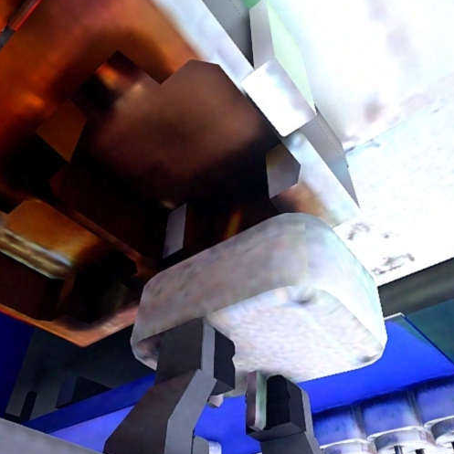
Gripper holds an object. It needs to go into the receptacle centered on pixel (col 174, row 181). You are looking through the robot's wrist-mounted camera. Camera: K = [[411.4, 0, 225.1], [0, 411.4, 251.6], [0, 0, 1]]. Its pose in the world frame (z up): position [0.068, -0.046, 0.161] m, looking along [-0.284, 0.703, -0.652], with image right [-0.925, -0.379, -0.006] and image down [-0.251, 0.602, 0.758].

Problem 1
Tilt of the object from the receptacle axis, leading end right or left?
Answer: Right
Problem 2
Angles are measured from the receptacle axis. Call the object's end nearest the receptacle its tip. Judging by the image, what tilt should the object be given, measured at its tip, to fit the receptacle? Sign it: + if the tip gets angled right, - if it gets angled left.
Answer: -4°
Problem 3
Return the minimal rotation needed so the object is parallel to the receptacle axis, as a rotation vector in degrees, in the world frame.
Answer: [1, -4, 0]
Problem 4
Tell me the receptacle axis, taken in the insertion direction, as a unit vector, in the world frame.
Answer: [0.00, 0.00, -1.00]
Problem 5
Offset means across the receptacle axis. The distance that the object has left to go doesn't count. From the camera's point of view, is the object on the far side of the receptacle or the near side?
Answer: The far side
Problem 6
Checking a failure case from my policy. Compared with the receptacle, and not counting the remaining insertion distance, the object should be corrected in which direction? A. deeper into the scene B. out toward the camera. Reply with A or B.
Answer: B
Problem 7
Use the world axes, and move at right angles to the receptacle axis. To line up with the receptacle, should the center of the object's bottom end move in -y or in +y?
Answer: -y
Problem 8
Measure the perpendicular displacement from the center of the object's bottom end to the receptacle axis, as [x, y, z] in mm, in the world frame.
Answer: [37.5, -9.6, 0.0]
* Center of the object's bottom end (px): (254, 283)
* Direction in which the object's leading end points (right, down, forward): [0.08, -0.75, 0.65]
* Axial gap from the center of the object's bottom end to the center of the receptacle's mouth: 31 mm
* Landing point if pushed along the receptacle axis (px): (251, 224)
